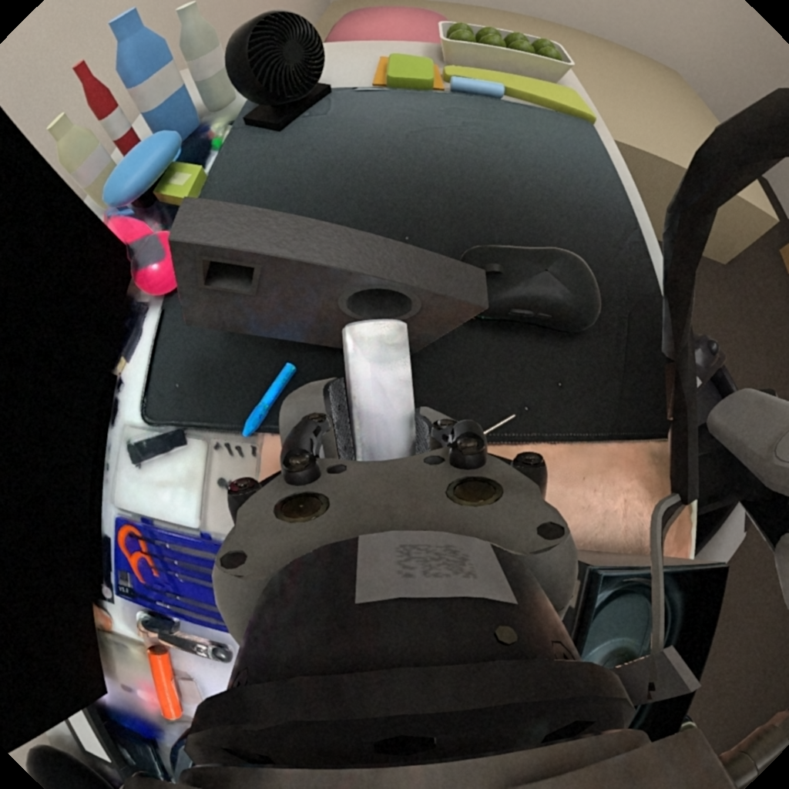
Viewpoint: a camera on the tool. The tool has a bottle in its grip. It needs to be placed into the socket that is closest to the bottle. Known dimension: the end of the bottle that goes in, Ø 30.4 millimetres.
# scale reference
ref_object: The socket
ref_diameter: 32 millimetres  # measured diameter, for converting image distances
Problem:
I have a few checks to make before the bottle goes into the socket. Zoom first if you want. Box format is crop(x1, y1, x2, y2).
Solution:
crop(280, 260, 510, 490)
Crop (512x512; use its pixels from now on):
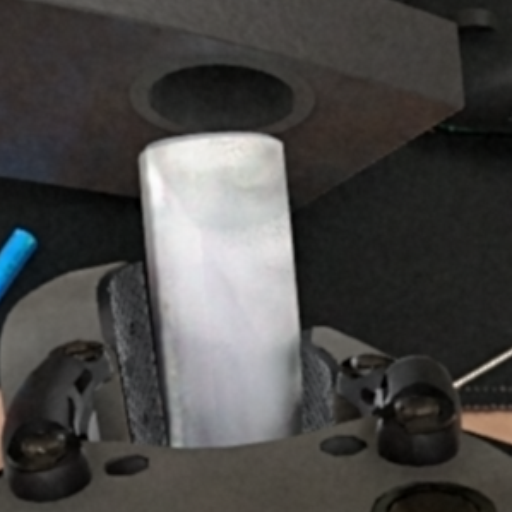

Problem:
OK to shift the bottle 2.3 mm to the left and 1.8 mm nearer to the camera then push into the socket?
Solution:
Not yet. That move goes the wrong way. Swing the bottle's back end 7 deg to the left and 14 deg nearer to the camera, pivoting on its leading end. Shift the bottle 2.3 mm to the right and 1.8 mm nearer to the camera. Then slide it straight in.
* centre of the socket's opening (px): [221, 100]
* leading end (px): [209, 140]
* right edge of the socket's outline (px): [296, 104]
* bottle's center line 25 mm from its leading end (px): [219, 257]
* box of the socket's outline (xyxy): [147, 63, 296, 132]
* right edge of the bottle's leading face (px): [275, 135]
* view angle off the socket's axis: 63 deg
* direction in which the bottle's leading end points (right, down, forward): [-0.09, -1.00, -0.02]
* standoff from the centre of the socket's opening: 8.7 mm
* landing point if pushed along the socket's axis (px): [211, 104]
